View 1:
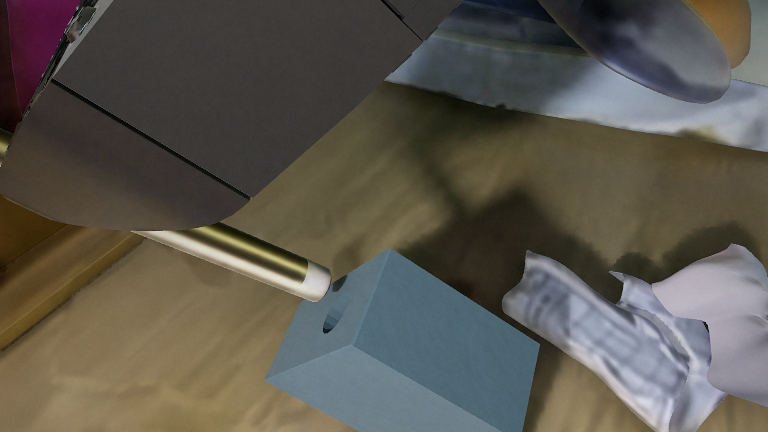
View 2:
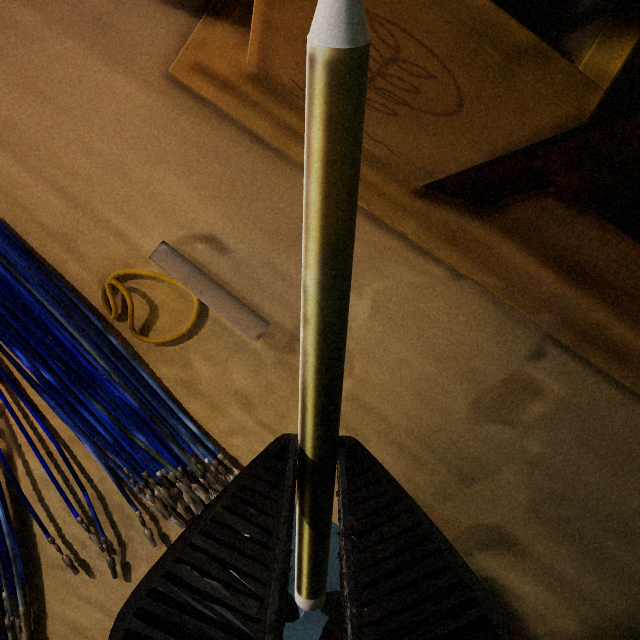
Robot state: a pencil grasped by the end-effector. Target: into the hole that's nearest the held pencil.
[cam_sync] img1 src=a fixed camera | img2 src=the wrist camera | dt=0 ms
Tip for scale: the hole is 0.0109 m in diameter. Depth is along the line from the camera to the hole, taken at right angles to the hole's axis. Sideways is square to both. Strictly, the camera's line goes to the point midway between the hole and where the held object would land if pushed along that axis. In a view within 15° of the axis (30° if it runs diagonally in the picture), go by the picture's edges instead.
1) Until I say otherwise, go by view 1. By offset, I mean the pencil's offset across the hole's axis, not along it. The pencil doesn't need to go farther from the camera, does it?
No, it doesn't.
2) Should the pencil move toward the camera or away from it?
toward
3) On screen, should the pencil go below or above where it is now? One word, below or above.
below
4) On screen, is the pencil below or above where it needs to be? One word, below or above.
above
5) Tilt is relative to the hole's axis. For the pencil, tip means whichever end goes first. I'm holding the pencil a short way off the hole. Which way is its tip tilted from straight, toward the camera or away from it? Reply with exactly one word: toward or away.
away
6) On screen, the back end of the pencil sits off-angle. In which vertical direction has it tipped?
Down
